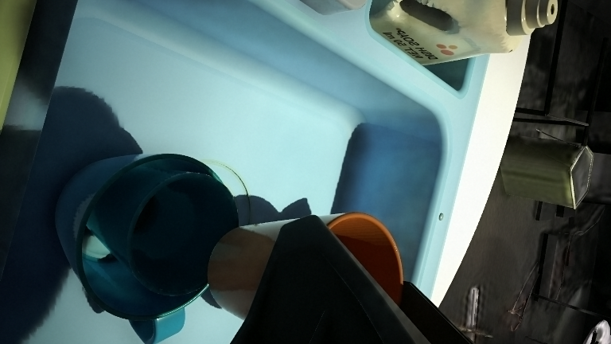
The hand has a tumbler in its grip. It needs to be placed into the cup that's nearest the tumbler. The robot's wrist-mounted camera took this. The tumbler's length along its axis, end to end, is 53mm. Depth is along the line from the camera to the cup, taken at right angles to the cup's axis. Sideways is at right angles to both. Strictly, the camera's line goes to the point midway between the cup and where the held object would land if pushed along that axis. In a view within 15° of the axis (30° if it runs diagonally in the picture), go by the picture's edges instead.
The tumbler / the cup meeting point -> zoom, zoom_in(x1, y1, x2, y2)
zoom_in(80, 44, 380, 344)
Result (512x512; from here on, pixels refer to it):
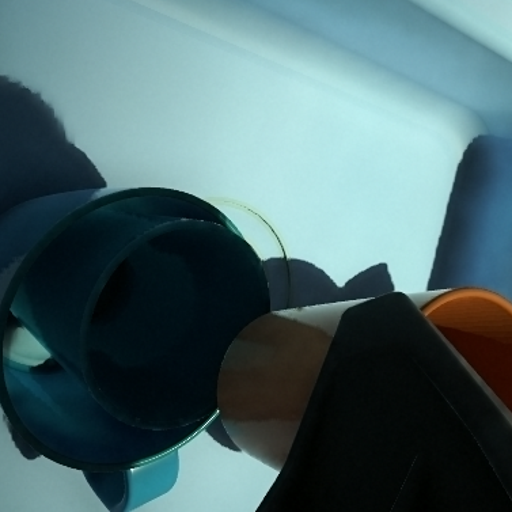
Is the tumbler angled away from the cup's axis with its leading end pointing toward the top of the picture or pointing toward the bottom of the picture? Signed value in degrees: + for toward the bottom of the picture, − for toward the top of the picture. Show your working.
Leading end at [279, 384]
10 mm back along its center line: [309, 389]
If it were straight, that would be at [311, 399]
The difference has a component of 8.4 px toward the top of the picture
At about 5.25 px/mm, that's 8.4 / 5.25 = 1.6 mm
Its tail end leans asin(1.6 / 10) = 9° that way, so its leading end points toward the bottom of the picture
So: 9
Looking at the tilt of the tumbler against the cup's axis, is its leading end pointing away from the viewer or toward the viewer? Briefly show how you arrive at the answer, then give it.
If it were straight, the tumbler would be seen about 43° from end-on
It's seen about 35° from end-on
Its tail end leans 43 - 35 = 8° toward the viewer, so its leading end points away from the viewer
So: away
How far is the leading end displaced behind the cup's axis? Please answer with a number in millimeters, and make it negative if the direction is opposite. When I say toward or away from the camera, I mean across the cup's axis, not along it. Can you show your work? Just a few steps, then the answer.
Leading end at [279, 384], cup at [185, 326]
Gap along the axis ≈ 6.4 mm
Pushed straight in, it lands at [260, 375]
Its miss has a component of 89.7 px away from the viewer
Scale that way ≈ 3.9 px/mm
Offset = 89.7 / 3.9 = 23.0 mm
So: 23.0
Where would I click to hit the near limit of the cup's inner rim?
[104, 286]
